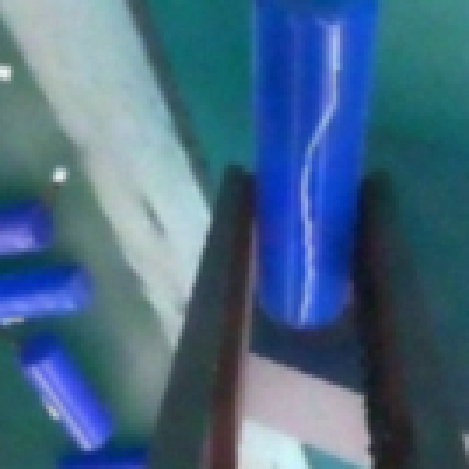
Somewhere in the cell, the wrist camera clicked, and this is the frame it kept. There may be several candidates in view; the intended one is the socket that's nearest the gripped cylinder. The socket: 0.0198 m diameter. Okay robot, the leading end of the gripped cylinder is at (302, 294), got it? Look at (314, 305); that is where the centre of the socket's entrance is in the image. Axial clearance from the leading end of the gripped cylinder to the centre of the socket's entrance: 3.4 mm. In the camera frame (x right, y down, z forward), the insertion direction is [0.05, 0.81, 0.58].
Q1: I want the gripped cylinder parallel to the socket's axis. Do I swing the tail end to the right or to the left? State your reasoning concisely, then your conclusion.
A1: Leading end at (302, 294)
50 mm back along its center line: (310, 85)
If it were straight, that would be at (291, 83)
The difference has a component of 18.1 px to the right
At about 6.33 px/mm, that's 18.1 / 6.33 = 2.9 mm
Its tail end leans asin(2.9 / 50) = 3° that way, so its leading end points to the left
So: Left
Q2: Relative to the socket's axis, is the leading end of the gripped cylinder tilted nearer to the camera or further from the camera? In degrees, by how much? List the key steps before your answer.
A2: If it were straight, the gripped cylinder would be seen about 40° from end-on
It's seen about 40° from end-on
Its tail end leans 40 - 40 = 0°
So: 0°
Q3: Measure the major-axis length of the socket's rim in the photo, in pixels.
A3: 98
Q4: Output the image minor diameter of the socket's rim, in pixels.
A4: 78
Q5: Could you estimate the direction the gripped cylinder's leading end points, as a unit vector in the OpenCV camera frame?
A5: [-0.01, 0.80, 0.60]
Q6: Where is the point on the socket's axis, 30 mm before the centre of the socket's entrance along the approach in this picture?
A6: (311, 194)
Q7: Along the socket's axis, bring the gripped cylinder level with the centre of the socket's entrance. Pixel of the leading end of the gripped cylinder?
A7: (302, 305)
